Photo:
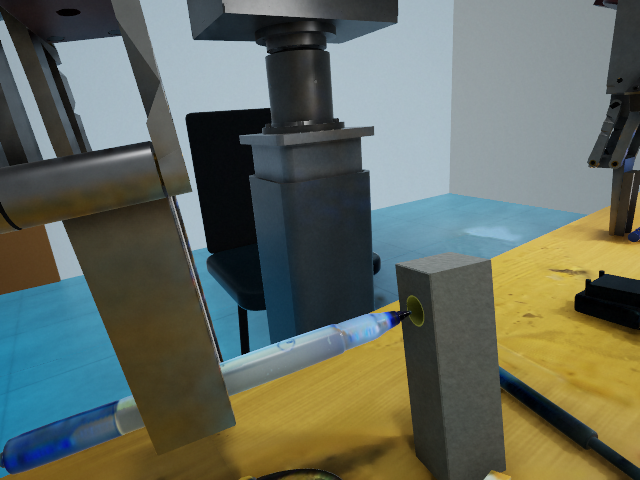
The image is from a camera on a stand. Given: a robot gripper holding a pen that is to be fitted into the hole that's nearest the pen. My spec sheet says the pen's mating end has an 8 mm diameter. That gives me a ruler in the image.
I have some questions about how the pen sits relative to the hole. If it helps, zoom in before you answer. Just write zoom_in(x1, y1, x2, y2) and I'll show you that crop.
zoom_in(330, 280, 430, 380)
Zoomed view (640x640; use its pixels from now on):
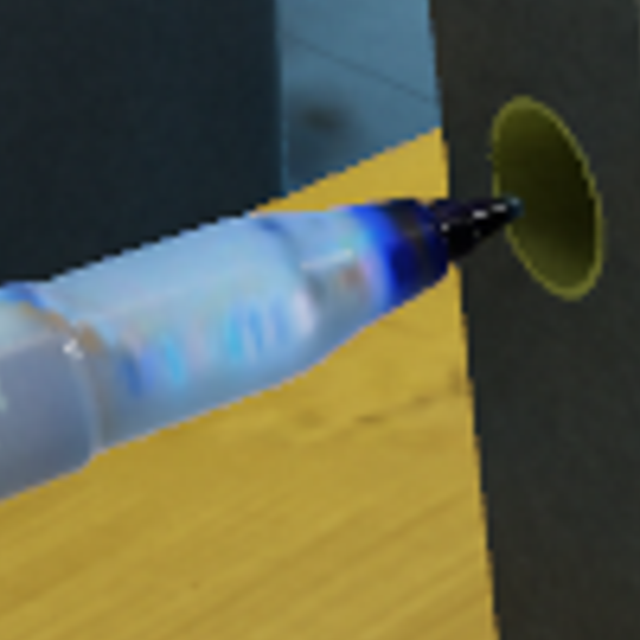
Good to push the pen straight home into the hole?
No. Tilt the pen's tail end 4.7° up in the image and 3.2° towards the camera, pivoting on its leading end. Then push it straight in.
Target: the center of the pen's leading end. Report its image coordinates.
[520, 204]
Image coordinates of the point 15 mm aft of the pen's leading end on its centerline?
[278, 292]
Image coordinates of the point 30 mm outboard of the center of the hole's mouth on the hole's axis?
[42, 329]
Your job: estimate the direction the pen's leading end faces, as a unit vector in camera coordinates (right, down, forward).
[0.93, -0.26, 0.27]
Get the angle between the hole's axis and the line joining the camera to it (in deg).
61.2
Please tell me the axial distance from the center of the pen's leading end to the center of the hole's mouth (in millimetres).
2
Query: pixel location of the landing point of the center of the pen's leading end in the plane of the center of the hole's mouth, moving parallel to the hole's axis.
[545, 197]
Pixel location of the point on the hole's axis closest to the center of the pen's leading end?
[520, 203]
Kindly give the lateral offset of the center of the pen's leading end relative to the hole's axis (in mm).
0
